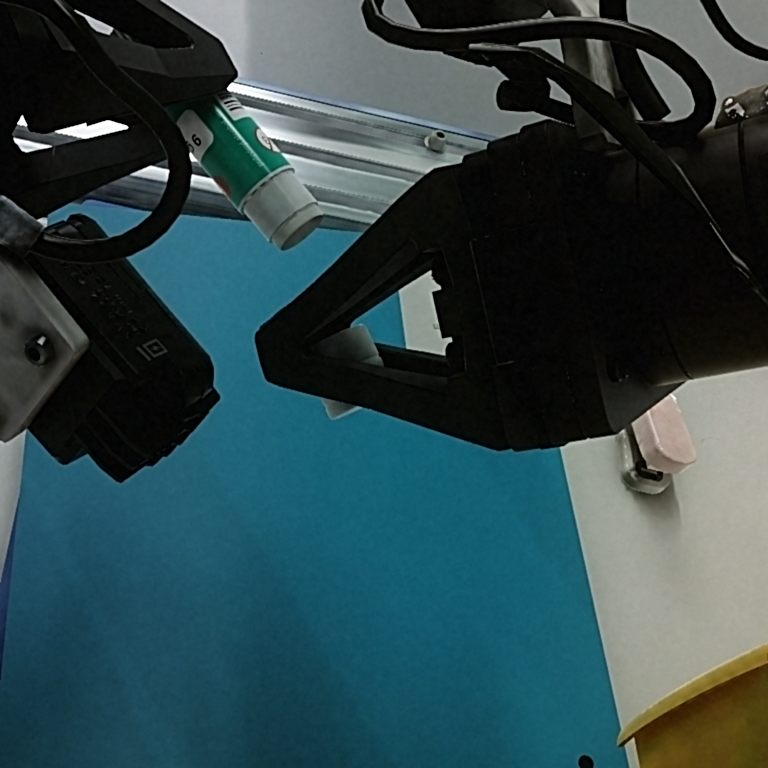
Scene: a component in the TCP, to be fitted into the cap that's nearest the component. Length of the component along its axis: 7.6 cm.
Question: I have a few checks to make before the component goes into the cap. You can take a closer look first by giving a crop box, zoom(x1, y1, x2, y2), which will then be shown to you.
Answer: zoom(160, 10, 580, 430)
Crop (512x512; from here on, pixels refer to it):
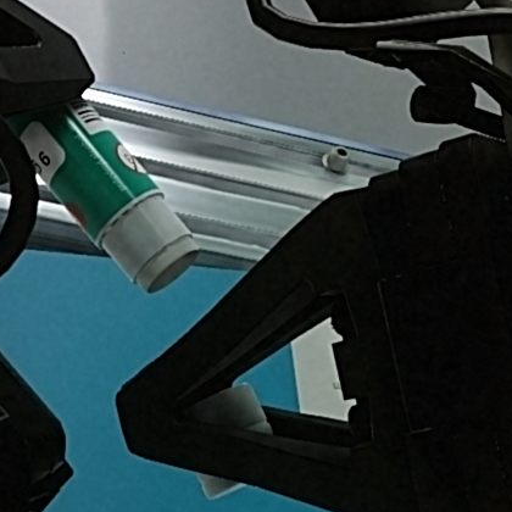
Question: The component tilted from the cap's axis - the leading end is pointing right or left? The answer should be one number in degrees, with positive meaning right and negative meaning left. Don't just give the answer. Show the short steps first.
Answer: Leading end at [174, 272]
30 mm back along its center line: [91, 172]
If it were straight, that would be at [118, 155]
The difference has a component of 32.3 px left
At about 4.39 px/mm, that's 32.3 / 4.39 = 7.4 mm
Its back end leans asin(7.4 / 30) = 14° that way, so its leading end points right
So: 14
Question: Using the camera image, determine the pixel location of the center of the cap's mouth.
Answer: [210, 402]
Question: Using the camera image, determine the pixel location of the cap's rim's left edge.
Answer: [174, 418]
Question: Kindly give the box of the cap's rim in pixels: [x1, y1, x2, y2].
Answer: [174, 384, 246, 419]
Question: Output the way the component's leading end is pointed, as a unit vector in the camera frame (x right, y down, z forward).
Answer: [0.64, 0.77, -0.06]
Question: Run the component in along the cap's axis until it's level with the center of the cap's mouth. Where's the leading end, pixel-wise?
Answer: [230, 392]
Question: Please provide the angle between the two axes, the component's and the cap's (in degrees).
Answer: 14°
